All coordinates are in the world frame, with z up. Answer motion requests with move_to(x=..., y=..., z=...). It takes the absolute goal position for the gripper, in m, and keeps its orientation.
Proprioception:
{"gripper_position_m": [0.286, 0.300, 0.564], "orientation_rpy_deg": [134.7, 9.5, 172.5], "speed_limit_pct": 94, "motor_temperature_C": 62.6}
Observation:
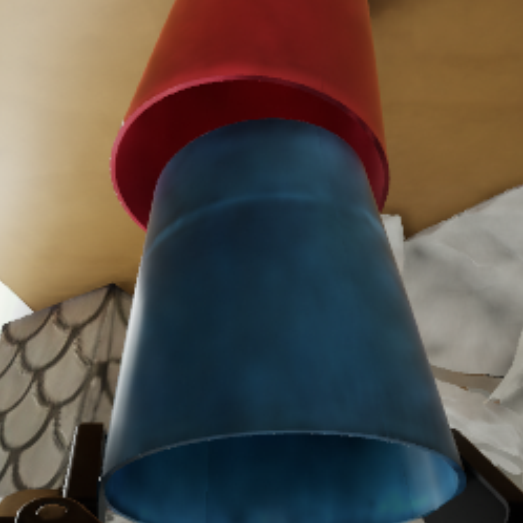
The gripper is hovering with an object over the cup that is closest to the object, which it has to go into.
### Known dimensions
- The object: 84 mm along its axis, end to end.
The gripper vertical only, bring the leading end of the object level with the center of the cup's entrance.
move_to(x=0.286, y=0.300, z=0.558)
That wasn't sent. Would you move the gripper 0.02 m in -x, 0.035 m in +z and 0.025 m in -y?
move_to(x=0.266, y=0.275, z=0.599)
